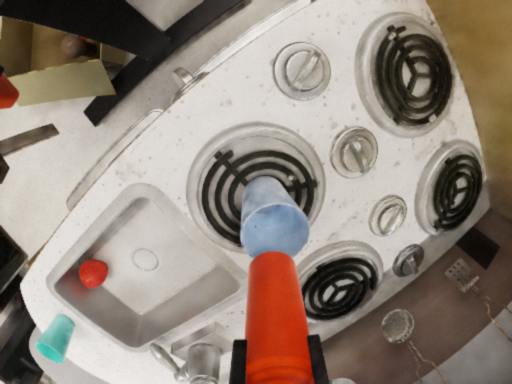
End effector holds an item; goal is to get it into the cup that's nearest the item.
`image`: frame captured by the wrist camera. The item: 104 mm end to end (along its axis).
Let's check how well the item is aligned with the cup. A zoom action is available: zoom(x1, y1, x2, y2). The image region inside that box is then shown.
zoom(150, 94, 440, 384)
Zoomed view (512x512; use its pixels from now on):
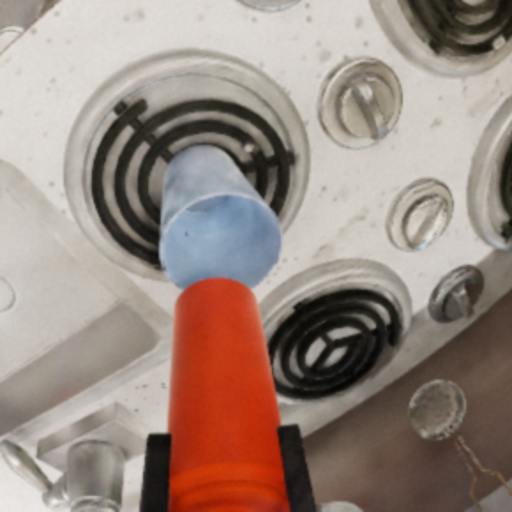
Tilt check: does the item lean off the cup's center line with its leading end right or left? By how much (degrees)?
right, 7 deg
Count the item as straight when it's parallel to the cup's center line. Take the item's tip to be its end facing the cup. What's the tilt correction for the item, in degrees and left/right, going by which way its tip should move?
7° left
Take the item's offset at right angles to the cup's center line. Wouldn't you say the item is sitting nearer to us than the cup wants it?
No
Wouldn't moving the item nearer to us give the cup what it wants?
Yes
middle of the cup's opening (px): (222, 249)
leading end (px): (216, 309)
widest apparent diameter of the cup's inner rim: 120 px
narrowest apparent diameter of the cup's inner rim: 100 px
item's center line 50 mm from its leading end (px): (222, 408)
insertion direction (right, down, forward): [-0.11, -0.37, 0.92]
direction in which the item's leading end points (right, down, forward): [0.01, -0.38, 0.93]
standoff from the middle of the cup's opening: 7.7 mm
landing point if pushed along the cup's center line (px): (213, 297)
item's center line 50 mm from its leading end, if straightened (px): (242, 407)
